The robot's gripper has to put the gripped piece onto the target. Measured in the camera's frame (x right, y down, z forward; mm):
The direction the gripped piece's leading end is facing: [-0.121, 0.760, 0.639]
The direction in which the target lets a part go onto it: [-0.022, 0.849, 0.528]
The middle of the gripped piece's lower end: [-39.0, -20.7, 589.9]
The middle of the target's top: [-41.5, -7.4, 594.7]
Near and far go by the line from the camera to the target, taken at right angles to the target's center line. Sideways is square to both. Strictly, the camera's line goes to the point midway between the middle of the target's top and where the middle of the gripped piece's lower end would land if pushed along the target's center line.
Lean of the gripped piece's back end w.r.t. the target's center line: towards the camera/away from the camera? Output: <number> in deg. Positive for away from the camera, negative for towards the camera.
-9

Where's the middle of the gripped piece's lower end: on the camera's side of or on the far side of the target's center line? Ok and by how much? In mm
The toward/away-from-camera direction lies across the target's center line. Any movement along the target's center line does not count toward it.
far side, 3 mm

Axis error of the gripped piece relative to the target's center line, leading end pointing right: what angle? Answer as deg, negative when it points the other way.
-5

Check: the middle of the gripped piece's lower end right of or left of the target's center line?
right
